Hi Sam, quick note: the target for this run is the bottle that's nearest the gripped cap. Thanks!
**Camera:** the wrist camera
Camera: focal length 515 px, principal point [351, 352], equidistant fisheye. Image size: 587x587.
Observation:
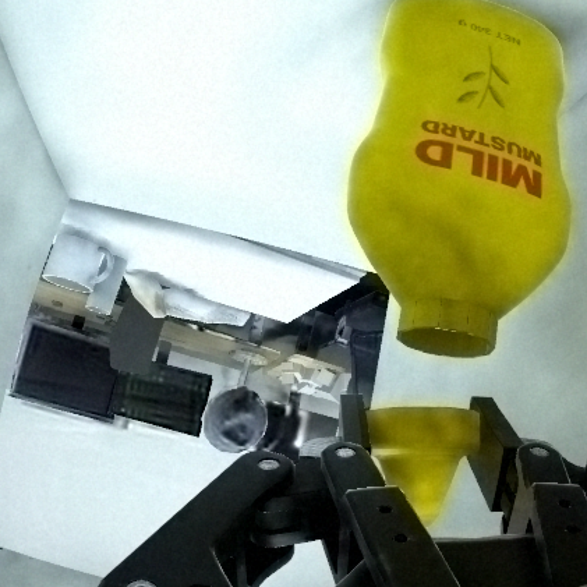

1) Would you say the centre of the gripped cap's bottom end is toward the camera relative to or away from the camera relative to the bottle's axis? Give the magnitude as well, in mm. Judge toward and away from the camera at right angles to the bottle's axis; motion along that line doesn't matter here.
Away, 2 mm
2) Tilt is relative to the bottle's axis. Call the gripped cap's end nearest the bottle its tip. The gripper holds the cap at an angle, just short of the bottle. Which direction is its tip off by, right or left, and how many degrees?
Left, 9 degrees
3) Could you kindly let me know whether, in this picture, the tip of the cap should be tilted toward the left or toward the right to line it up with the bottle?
The tip should be tilted toward the right.
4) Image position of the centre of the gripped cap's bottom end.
[419, 415]
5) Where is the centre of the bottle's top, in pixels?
[444, 343]
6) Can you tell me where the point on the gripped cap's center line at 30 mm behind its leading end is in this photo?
[418, 510]
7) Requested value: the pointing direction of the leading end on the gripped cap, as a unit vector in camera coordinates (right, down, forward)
[0.02, -0.97, 0.26]
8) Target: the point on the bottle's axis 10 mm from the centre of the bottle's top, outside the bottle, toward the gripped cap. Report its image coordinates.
[440, 373]
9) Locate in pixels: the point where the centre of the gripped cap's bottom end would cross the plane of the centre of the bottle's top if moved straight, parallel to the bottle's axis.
[429, 343]
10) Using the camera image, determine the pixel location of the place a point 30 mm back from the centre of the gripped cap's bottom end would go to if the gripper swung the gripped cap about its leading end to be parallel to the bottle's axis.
[403, 509]
